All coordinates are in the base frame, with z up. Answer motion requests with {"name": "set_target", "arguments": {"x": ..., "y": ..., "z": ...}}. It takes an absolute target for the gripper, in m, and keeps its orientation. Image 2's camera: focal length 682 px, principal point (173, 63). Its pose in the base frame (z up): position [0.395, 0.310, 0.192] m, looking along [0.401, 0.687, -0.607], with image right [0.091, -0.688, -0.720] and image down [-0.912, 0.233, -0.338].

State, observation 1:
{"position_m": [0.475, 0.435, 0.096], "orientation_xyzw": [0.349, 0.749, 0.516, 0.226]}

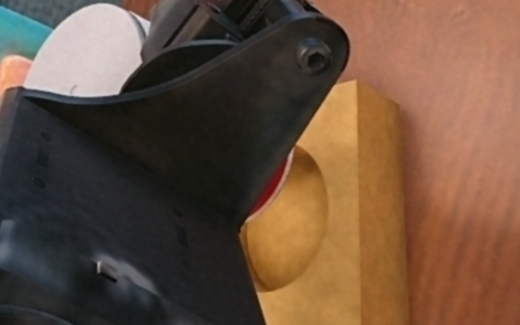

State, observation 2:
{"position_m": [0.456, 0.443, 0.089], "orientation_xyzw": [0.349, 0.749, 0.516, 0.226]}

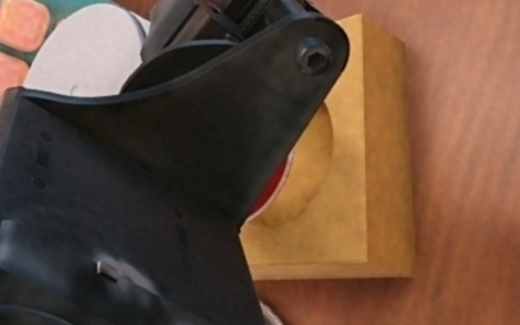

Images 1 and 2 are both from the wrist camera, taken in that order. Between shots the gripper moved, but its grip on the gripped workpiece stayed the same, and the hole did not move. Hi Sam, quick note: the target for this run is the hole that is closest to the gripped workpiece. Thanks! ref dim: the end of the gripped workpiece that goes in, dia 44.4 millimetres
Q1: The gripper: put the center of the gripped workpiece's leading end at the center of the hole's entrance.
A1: {"name": "set_target", "arguments": {"x": 0.464, "y": 0.449, "z": 0.065}}
